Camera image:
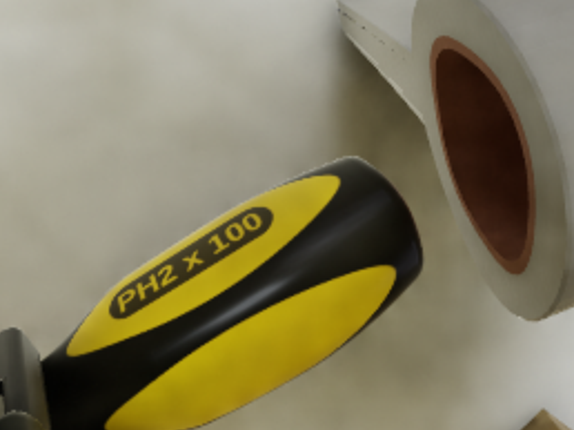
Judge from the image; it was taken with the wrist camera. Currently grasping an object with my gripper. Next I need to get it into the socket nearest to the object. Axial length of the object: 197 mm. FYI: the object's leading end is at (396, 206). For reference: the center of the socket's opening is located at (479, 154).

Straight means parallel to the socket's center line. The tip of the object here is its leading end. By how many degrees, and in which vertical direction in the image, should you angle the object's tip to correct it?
15° down
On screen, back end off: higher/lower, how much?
Lower, 15°
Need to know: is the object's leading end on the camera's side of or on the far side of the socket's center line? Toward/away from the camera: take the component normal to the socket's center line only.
Far side
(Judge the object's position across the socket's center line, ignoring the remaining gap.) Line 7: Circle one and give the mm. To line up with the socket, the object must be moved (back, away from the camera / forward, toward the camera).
Forward, toward the camera, 10 mm
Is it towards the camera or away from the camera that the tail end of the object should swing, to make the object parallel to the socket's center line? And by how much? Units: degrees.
Away, 5°
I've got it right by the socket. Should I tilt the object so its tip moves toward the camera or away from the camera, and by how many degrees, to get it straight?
Tip toward the camera, 5°
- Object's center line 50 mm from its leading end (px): (143, 362)
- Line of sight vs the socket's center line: 69°
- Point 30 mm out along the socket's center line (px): (303, 213)
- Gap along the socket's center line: 0.014 m
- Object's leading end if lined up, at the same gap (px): (401, 181)
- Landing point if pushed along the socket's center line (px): (467, 182)
